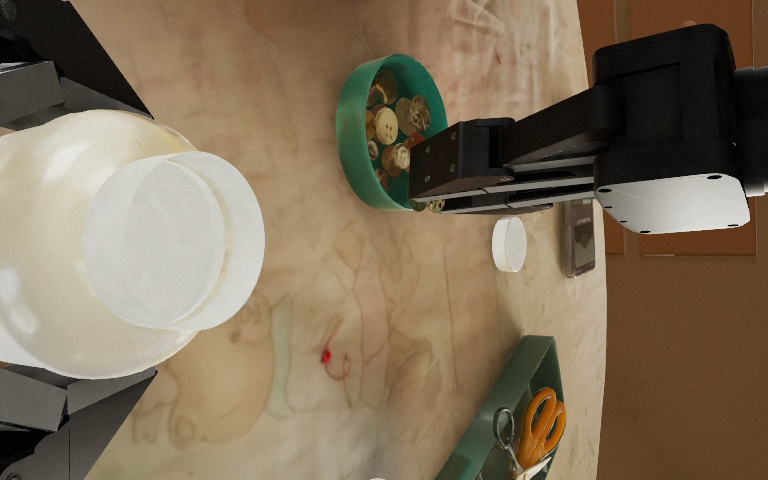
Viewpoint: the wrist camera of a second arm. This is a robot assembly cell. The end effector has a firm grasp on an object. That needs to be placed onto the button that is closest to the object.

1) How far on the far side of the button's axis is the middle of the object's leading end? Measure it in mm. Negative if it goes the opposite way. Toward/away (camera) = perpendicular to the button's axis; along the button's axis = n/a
-9
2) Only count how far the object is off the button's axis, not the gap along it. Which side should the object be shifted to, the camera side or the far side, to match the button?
The far side, 9 mm.
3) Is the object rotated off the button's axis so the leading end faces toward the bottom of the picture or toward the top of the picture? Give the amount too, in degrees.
up, 4°
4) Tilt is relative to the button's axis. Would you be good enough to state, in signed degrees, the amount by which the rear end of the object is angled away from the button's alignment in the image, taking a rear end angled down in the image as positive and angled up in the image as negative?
+4°
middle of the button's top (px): (380, 184)
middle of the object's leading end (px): (418, 191)
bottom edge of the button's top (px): (381, 200)
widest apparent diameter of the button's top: 33 px
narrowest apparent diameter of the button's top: 19 px
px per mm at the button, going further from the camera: 1.1
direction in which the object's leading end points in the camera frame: [-0.80, -0.07, 0.59]
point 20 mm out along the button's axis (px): (410, 182)
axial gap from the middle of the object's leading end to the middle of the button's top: 30 mm
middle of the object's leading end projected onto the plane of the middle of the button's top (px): (370, 194)
